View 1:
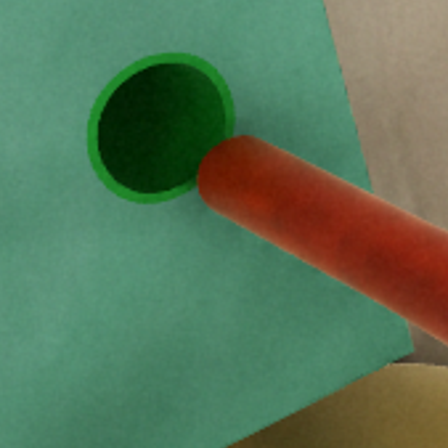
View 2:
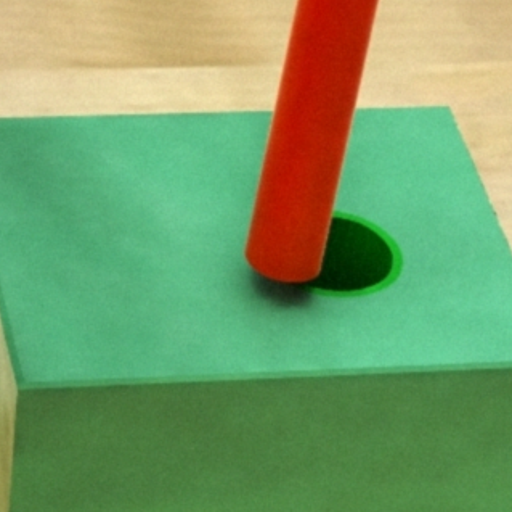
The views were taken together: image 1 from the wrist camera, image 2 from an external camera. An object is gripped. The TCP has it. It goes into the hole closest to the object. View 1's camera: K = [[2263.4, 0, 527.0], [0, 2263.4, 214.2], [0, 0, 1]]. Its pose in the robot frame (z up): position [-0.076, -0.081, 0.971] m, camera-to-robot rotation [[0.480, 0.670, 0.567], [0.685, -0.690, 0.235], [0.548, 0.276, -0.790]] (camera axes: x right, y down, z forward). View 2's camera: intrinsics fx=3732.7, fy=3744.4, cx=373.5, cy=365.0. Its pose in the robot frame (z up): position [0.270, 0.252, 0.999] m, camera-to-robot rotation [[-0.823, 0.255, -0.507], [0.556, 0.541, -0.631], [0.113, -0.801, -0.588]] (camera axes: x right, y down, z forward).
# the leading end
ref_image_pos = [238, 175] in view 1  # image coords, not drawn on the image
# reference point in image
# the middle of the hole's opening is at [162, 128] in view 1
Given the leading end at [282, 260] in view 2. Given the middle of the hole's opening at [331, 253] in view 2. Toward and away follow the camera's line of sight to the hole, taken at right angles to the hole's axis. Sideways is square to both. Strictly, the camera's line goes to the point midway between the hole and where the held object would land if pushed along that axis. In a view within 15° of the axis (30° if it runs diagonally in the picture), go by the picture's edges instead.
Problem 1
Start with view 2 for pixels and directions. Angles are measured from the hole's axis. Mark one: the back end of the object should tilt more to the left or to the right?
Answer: left
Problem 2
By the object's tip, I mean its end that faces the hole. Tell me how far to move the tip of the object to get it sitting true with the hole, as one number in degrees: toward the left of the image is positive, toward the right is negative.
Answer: -4.4°
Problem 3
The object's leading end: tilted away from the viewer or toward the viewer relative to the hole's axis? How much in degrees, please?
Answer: Toward, 4.5°
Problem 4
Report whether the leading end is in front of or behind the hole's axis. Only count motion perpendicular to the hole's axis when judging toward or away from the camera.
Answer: In front
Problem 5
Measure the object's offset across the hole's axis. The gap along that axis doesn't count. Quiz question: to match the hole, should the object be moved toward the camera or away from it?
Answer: Away from it
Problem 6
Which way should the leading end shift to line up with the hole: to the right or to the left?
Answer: Right
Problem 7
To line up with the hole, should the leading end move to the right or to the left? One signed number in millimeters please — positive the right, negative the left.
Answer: +6
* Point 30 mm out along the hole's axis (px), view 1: [285, 200]
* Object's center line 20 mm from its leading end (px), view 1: [308, 212]
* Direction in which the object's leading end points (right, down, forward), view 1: [-0.48, -0.21, 0.85]
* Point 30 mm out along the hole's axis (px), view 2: [358, 40]
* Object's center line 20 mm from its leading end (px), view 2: [313, 113]
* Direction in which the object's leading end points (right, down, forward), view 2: [-0.19, 0.83, 0.52]
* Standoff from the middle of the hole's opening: 3 mm
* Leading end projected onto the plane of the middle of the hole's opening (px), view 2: [279, 283]
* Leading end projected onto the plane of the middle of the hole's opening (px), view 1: [224, 167]
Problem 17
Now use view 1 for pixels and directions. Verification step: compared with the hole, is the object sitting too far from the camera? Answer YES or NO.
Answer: YES
